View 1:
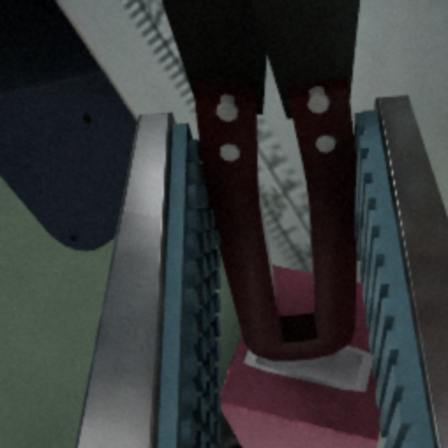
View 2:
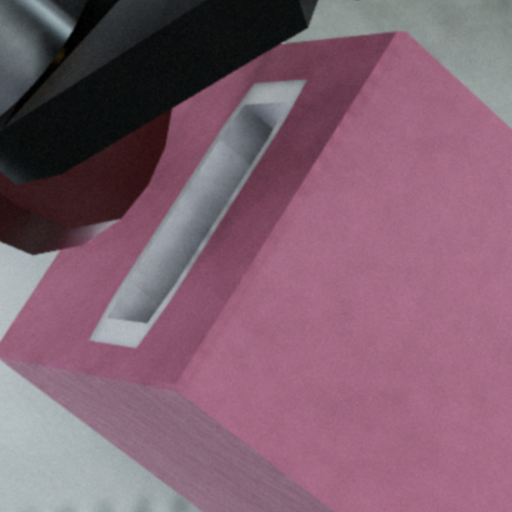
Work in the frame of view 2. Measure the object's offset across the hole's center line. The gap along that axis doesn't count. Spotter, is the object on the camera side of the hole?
Yes
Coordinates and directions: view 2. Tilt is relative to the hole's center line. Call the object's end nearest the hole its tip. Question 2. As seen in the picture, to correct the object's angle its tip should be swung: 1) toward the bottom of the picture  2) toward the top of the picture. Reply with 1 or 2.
1
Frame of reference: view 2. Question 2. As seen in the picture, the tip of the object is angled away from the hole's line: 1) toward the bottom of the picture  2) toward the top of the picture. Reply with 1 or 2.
2
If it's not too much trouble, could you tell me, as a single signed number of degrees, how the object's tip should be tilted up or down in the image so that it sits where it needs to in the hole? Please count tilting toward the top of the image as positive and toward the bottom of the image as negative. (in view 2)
-4°
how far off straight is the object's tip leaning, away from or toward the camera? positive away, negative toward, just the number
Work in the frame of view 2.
-6°
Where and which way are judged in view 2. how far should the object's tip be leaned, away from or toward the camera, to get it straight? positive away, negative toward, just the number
+6°
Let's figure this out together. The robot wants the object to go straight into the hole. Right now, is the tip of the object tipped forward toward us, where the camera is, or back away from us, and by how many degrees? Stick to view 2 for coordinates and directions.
Forward toward us, 6 degrees.
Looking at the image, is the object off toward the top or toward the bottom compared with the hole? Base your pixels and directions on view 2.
It's off toward the bottom of the image.
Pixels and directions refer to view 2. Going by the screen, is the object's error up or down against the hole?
The error is down on the screen.
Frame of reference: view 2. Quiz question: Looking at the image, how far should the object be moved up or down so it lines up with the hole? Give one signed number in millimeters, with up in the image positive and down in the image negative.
+1 mm
